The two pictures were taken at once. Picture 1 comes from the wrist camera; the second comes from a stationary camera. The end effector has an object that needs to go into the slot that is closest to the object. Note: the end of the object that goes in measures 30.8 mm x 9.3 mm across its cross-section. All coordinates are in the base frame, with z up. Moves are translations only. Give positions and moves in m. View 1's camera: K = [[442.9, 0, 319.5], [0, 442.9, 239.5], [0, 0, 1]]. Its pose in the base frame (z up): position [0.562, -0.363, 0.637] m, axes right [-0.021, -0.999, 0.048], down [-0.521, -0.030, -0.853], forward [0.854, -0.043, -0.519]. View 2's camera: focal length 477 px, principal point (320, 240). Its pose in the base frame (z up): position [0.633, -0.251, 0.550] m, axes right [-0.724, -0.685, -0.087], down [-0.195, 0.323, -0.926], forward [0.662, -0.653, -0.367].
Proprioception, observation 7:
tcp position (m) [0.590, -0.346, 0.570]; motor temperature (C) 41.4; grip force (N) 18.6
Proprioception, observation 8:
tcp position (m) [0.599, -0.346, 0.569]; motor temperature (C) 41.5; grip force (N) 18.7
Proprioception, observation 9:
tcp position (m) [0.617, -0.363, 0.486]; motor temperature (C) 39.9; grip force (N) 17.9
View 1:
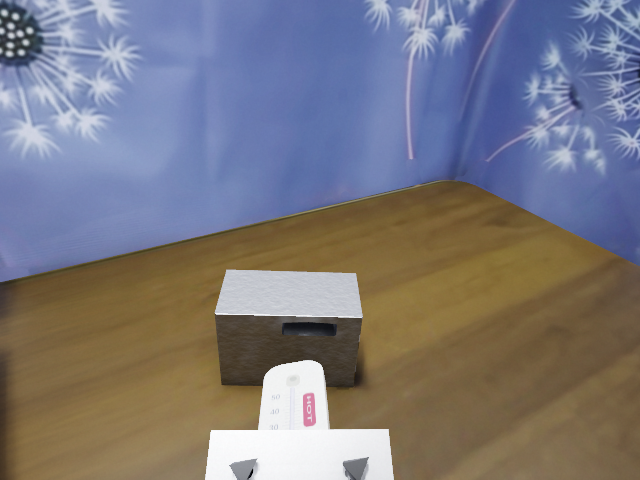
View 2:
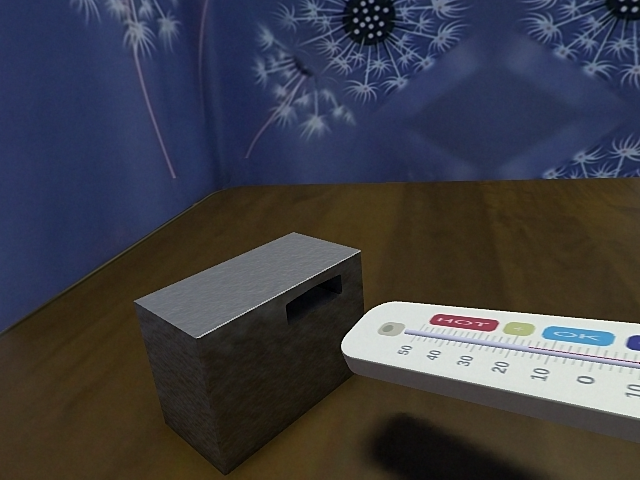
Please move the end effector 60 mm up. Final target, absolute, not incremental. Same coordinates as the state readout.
[0.617, -0.363, 0.546]
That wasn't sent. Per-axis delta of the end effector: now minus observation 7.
[0.027, -0.017, -0.084]
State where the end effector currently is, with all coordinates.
[0.617, -0.363, 0.486]
